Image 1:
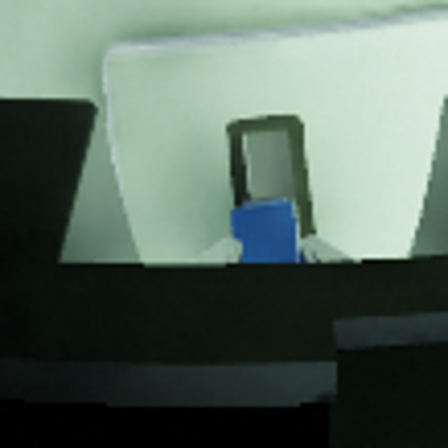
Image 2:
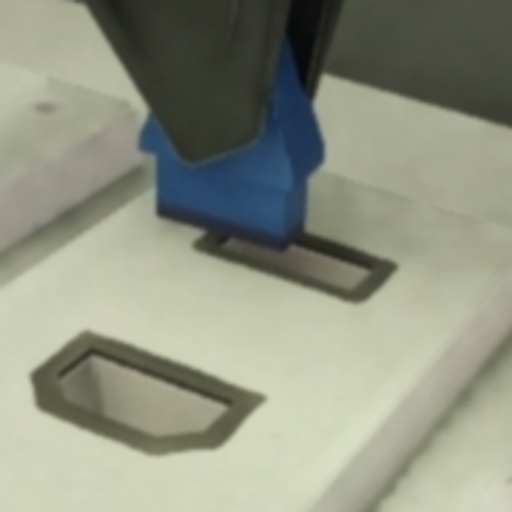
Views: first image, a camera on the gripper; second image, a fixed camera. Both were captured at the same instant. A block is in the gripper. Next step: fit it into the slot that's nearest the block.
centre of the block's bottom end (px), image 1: (272, 250)
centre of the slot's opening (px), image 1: (271, 189)
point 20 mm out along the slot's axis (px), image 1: (270, 220)
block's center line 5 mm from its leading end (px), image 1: (272, 259)
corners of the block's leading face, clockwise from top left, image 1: (243, 200), (284, 194), (301, 298), (261, 304)
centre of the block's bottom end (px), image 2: (230, 224)
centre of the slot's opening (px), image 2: (295, 255)
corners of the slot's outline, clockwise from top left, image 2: (214, 244), (244, 222), (377, 266), (351, 291)
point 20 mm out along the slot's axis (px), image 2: (309, 108)
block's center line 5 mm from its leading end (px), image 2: (231, 189)
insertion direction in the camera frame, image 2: [-0.10, 0.82, 0.57]
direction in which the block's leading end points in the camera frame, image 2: [-0.08, 0.82, 0.57]
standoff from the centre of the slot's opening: 0.8 mm
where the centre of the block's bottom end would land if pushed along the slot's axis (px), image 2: (229, 229)
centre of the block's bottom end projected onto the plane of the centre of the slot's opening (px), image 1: (272, 249)
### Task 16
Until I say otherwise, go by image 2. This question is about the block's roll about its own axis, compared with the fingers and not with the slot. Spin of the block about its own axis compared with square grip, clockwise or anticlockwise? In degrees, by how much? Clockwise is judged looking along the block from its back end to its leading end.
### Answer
anticlockwise, 7°
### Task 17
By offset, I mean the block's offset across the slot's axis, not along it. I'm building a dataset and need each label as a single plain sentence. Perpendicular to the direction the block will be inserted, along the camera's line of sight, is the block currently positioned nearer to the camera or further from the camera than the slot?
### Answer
It is positioned further from the camera.
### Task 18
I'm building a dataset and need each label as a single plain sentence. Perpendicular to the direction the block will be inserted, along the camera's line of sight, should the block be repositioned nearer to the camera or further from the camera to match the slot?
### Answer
It should be repositioned nearer to the camera.
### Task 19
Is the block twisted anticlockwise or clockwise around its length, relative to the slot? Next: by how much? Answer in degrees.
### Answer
anticlockwise, 3°
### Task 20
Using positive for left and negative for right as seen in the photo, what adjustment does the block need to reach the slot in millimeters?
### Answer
-8.7 mm
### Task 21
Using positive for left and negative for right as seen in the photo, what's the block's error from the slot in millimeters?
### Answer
+8.7 mm
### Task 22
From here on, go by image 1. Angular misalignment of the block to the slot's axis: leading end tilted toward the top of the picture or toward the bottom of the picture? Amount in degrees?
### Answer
up, 1°
